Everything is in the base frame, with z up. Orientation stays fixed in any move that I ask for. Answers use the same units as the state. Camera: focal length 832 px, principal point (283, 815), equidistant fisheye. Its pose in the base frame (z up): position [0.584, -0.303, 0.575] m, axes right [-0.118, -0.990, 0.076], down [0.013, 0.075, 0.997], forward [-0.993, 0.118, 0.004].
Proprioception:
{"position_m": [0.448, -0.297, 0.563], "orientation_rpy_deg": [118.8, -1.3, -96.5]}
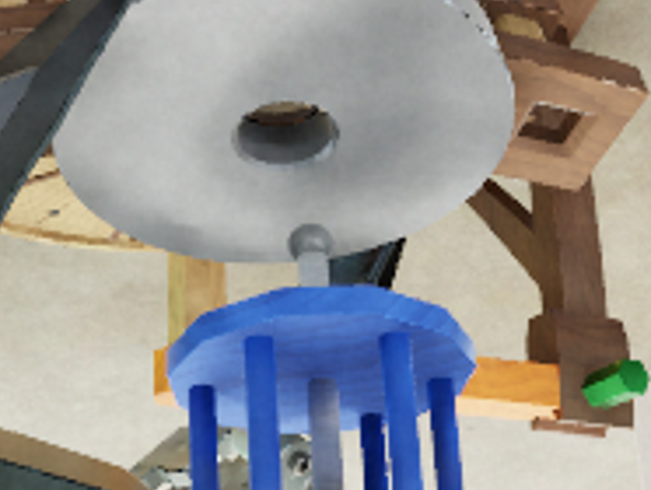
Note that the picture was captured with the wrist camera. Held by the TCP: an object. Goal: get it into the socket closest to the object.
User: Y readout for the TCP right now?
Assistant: -0.297 m
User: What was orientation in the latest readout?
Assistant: [118.8, -1.3, -96.5]
